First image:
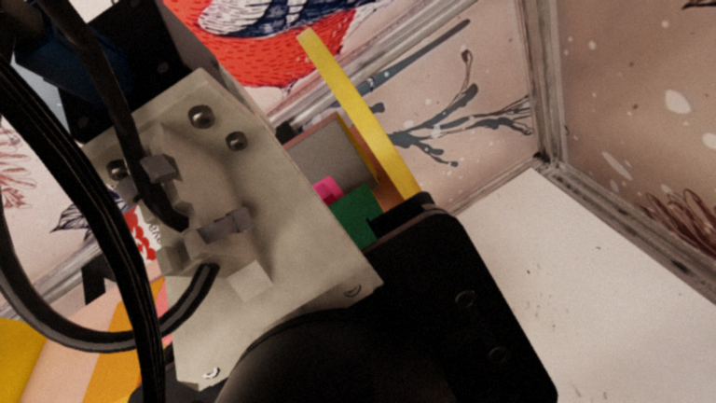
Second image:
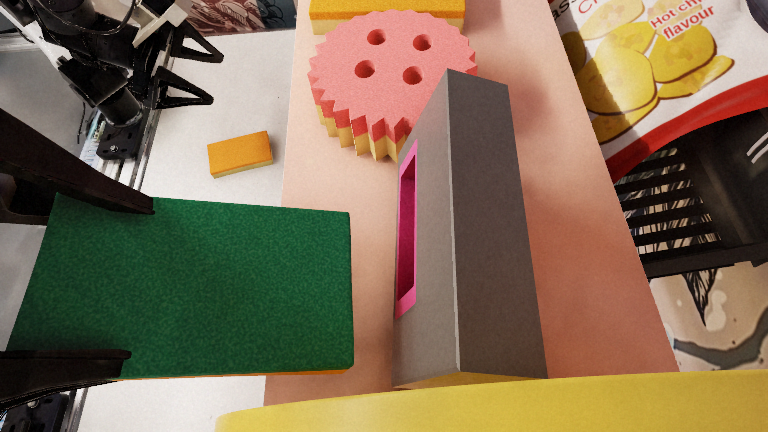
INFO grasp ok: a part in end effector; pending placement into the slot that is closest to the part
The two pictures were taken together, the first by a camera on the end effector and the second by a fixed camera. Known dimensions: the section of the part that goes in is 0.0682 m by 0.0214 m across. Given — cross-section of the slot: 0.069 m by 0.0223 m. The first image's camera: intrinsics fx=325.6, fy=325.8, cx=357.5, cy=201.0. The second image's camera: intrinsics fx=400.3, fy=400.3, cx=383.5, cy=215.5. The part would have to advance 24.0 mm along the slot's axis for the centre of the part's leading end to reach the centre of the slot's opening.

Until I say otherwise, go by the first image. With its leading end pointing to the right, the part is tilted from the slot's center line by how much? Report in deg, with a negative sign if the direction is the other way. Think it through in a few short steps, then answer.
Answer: Leading end at (336, 215)
10 mm back along its center line: (337, 220)
If it were straight, that would be at (336, 221)
The difference has a component of 1.0 px to the right
At about 1.34 px/mm, that's 1.0 / 1.34 = 0.7 mm
Its tail end leans asin(0.7 / 10) = 4° that way, so its leading end points to the left
So: -4
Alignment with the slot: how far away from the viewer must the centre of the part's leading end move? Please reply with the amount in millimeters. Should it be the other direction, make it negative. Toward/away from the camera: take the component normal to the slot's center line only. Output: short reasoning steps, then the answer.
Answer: The first image: leading end at (336, 215), slot at (297, 212)
The second image: leading end at (347, 290), slot at (406, 225)
Let g be the gap along the axis, d the offset away from the first image's camera, and s the offset to the right in the first image
s ≈ 30.9 mm
In the first image it looks -4.3 mm out along the axis: 0.47 g + 0.88 d - 0.1 s = -4.3
In the second image it looks 21.0 mm out along the axis: 0.96 g + 0.28 d + 0.07 s = 21.0
Solving: g = 23.7 mm, d = -14.0 mm
So: 14.0
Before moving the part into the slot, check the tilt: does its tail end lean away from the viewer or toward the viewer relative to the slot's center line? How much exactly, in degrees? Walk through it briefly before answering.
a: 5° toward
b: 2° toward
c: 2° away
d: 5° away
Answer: Leading end at (336, 215)
10 mm back along its center line: (337, 220)
If it were straight, that would be at (336, 221)
The difference has a component of 1.1 px toward the viewer
At about 1.18 px/mm, that's 1.1 / 1.18 = 0.9 mm
Its tail end leans asin(0.9 / 10) = 5° that way, so its leading end points away from the viewer
So: a
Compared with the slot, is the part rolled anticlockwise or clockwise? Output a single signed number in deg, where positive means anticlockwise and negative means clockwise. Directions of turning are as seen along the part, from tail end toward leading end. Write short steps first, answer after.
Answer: Across its leading end, its midline runs from (299, 237) to (373, 192)
Matched to the slot, that would run from (299, 238) to (373, 191)
So it's rolled about 1° clockwise
So: -1
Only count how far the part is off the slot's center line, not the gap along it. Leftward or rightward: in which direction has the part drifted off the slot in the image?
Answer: Rightward
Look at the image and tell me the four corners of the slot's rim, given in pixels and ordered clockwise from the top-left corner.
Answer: (256, 221), (324, 181), (339, 202), (272, 240)
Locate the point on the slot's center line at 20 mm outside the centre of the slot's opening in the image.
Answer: (294, 223)
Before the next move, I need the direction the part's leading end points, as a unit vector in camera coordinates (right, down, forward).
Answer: [-0.14, -0.35, 0.92]
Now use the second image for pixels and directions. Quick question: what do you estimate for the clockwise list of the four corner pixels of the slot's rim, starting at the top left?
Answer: (415, 153), (414, 288), (397, 301), (400, 176)
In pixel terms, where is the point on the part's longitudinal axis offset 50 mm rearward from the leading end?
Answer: (227, 288)
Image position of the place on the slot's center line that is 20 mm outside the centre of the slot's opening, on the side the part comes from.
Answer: (366, 218)
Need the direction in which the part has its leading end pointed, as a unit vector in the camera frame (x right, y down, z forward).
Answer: [0.95, 0.08, 0.30]
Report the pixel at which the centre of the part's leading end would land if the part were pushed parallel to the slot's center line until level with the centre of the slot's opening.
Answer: (398, 297)
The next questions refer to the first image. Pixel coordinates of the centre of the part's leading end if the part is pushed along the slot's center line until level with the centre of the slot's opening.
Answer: (336, 201)
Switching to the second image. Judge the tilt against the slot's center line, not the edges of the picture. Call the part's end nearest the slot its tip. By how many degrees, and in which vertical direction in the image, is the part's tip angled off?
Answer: 6° up
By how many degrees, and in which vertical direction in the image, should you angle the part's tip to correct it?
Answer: 6° down
